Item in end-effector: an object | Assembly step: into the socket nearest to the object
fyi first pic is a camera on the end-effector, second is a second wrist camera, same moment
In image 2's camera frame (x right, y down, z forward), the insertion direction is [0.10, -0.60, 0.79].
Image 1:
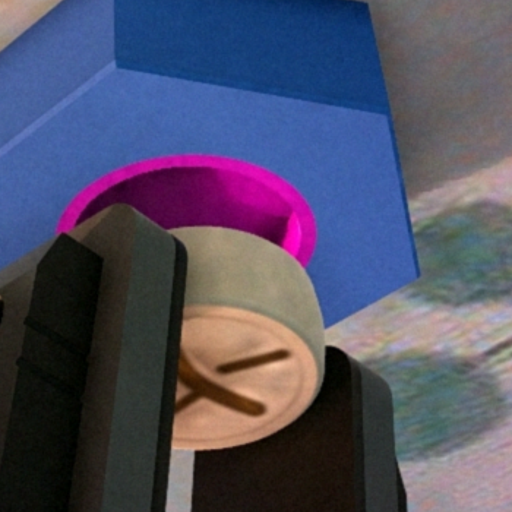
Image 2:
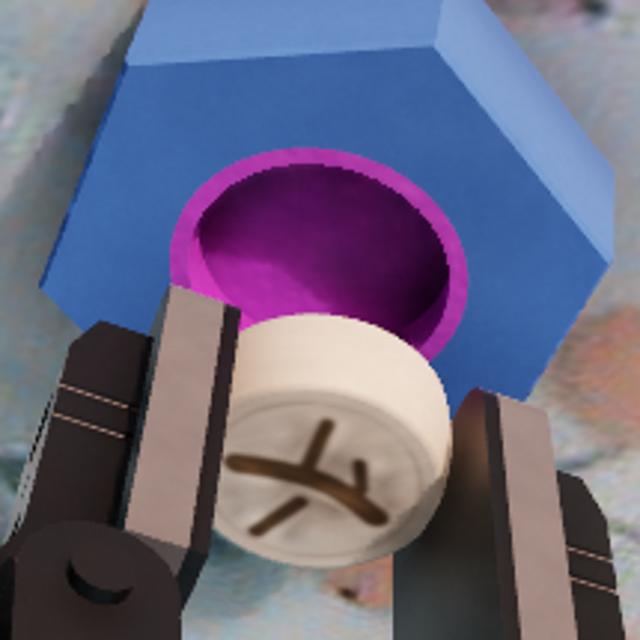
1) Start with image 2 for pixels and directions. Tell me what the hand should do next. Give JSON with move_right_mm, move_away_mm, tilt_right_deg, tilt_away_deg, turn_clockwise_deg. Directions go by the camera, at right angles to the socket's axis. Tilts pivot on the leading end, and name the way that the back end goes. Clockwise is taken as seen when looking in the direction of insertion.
{"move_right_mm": -2.9, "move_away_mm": -5.5, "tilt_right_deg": -3, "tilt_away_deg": -3, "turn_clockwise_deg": 0}
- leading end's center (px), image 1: (197, 304)
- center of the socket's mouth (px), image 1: (185, 244)
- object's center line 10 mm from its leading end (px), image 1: (201, 380)
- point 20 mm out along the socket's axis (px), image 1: (194, 392)
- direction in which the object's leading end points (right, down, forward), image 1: [0.00, -0.70, 0.71]
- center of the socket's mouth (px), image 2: (318, 276)
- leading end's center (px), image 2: (321, 407)
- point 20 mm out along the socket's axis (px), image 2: (290, 402)
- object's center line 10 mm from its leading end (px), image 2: (312, 481)
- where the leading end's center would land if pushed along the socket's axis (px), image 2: (337, 325)
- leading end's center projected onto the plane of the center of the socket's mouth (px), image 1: (191, 208)
